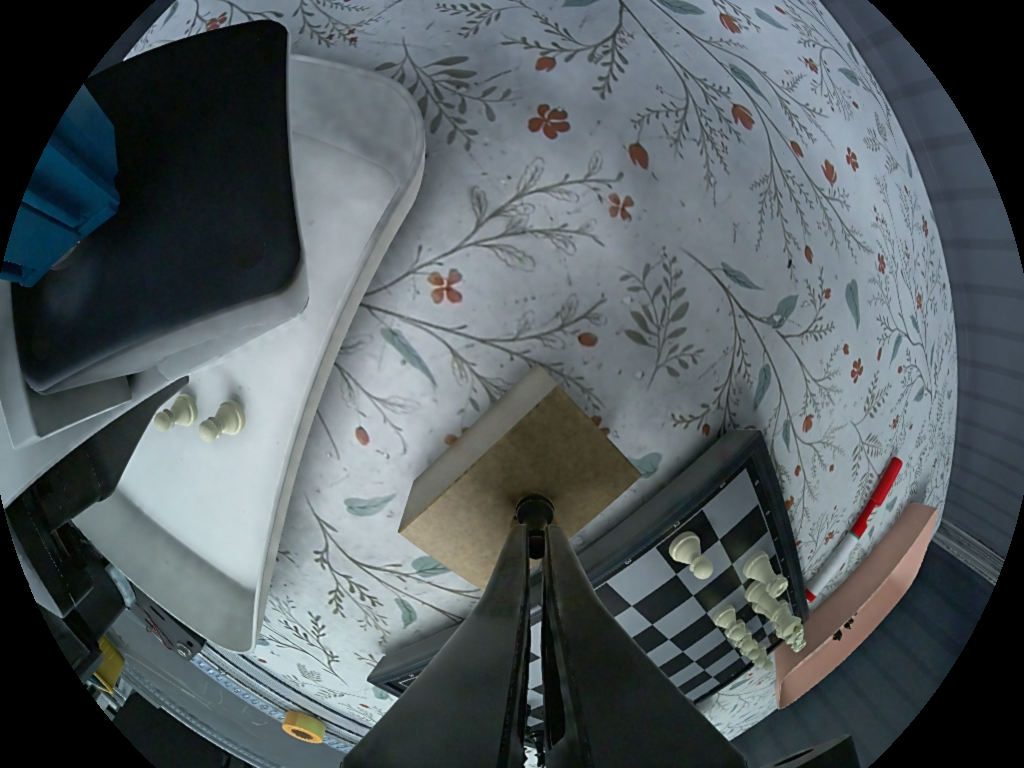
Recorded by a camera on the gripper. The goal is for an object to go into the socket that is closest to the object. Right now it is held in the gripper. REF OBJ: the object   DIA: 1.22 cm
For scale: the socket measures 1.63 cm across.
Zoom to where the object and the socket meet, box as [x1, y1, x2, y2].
[480, 430, 620, 570]
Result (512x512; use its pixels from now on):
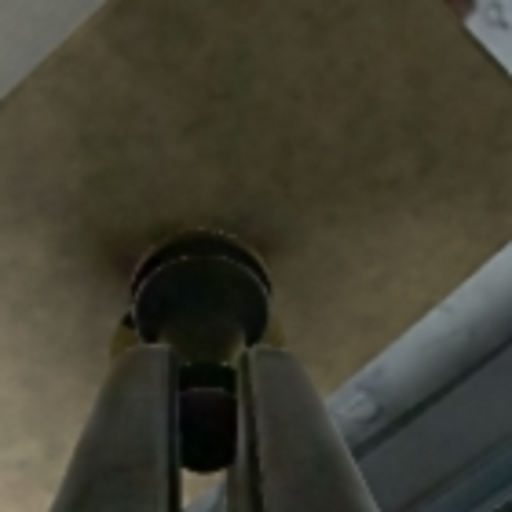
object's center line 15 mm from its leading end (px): (203, 387)
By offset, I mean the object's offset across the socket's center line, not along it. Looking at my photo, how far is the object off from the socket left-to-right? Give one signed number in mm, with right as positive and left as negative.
+2 mm
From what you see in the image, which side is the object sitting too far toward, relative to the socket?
The right
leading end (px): (200, 286)
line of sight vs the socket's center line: 37°
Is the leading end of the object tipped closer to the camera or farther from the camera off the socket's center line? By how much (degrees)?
3° farther
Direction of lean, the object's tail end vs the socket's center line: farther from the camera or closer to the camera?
closer
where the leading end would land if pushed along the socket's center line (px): (199, 281)
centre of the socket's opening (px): (198, 353)
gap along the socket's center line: 1 mm
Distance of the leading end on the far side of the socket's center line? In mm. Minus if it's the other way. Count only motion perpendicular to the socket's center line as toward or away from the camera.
-8
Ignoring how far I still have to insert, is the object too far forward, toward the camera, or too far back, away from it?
It's too far forward.
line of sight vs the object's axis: 32°
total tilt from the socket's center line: 8°
